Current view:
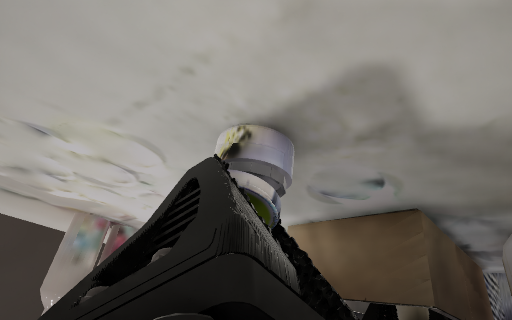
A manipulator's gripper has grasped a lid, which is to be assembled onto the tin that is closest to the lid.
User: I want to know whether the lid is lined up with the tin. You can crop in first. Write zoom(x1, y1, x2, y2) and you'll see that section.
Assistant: zoom(150, 70, 310, 230)
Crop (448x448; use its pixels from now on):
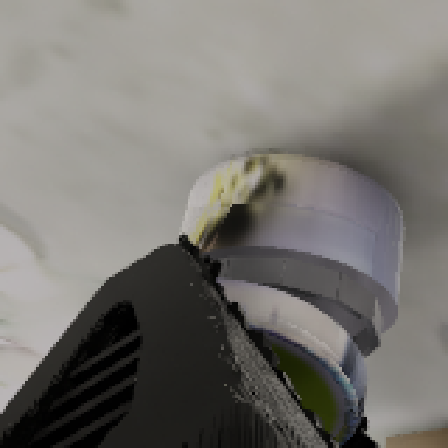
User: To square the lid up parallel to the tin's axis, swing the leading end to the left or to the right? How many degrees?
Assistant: Left, 3°
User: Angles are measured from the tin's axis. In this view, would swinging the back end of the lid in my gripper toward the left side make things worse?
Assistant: Yes
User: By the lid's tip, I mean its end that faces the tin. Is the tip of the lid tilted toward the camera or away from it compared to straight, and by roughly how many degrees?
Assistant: Away from the camera, 17°
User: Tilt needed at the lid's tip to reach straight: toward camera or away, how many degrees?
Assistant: Toward, 17°
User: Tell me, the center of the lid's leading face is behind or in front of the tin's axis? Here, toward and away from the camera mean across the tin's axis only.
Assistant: In front
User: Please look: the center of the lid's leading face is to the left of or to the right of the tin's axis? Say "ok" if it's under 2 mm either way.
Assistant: Left
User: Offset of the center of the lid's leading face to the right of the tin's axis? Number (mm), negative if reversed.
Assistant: -5.7
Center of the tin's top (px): (278, 331)
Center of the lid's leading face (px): (238, 366)
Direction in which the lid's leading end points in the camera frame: [0.15, -0.67, 0.72]
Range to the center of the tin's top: 14.1 cm
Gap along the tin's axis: 9.1 mm
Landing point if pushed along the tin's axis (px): (247, 315)
